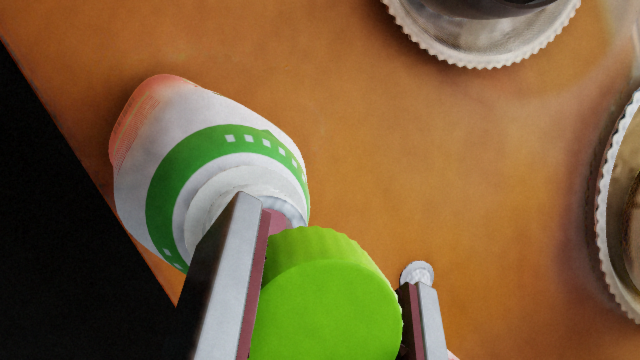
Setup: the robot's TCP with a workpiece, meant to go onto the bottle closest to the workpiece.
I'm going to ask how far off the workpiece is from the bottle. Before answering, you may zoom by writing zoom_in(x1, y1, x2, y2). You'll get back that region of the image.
zoom_in(130, 70, 420, 360)
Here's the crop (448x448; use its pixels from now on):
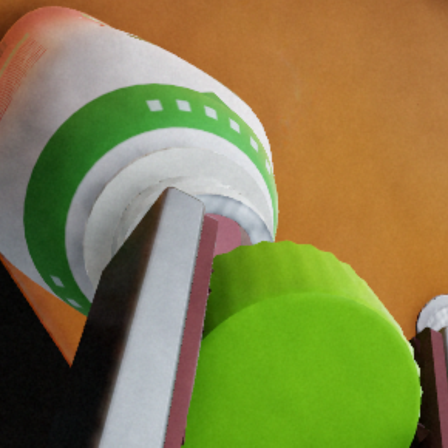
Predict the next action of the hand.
Swing the workpiece's back end 7 degrees right, pivoting on its leading end. Shift the workpiece 0.8 mm up in the image. Then guide it straight on.
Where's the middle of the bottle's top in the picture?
(203, 268)
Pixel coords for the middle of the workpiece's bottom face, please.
(269, 355)
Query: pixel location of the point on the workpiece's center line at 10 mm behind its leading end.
(286, 391)
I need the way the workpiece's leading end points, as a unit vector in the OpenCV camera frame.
[-0.23, -0.23, 0.95]
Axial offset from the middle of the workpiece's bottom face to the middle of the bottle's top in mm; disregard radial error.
33.4 mm
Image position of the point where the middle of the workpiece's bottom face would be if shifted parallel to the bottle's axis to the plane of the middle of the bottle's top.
(203, 273)
